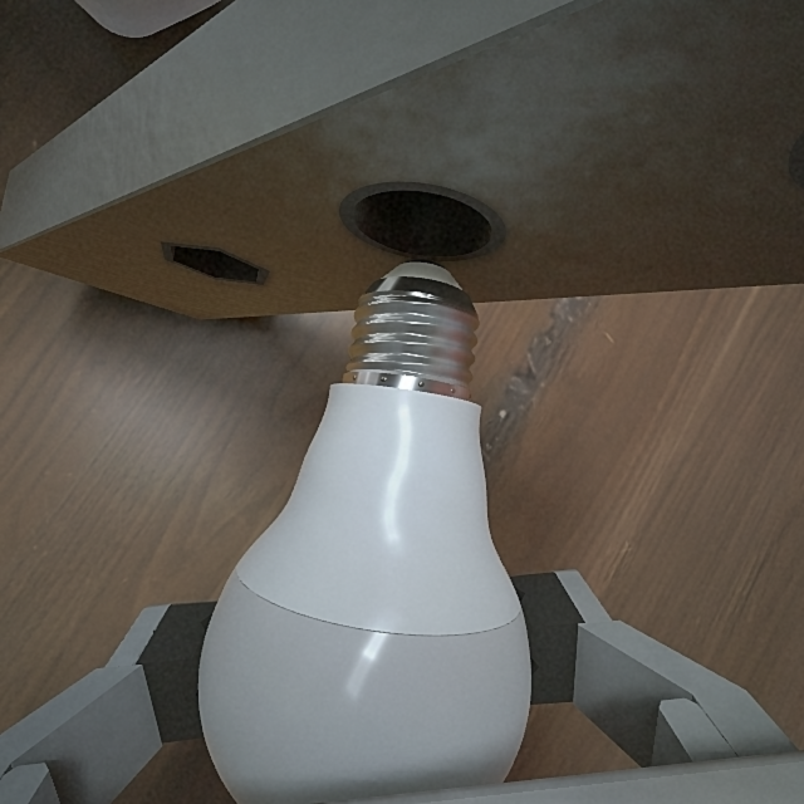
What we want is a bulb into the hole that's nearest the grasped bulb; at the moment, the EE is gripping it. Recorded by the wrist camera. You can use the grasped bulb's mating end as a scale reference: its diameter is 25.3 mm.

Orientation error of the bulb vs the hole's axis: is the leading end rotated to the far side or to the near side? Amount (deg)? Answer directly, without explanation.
Far side, 0.3°

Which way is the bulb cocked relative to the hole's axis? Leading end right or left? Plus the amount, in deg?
Left, 0.4°

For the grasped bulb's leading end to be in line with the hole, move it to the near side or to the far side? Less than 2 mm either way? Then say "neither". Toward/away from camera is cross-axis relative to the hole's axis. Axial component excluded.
Near side

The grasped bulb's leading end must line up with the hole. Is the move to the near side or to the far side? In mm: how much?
Near side, 3.9 mm

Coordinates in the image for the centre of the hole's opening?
[421, 228]

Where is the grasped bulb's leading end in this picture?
[424, 263]

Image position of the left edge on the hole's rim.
[352, 217]

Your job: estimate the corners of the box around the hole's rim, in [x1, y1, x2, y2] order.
[352, 190, 492, 256]

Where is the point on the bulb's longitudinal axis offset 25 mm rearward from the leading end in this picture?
[407, 384]

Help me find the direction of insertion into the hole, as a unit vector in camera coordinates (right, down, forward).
[0.15, -0.99, 0.08]

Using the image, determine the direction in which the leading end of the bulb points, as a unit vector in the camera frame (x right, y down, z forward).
[0.14, -0.99, 0.08]

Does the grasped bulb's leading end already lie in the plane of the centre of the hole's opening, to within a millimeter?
No

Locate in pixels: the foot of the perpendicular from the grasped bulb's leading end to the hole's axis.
[417, 255]

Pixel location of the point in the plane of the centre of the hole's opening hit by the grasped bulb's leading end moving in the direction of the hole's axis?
[428, 237]

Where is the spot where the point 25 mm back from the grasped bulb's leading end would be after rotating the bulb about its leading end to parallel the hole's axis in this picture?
[406, 384]
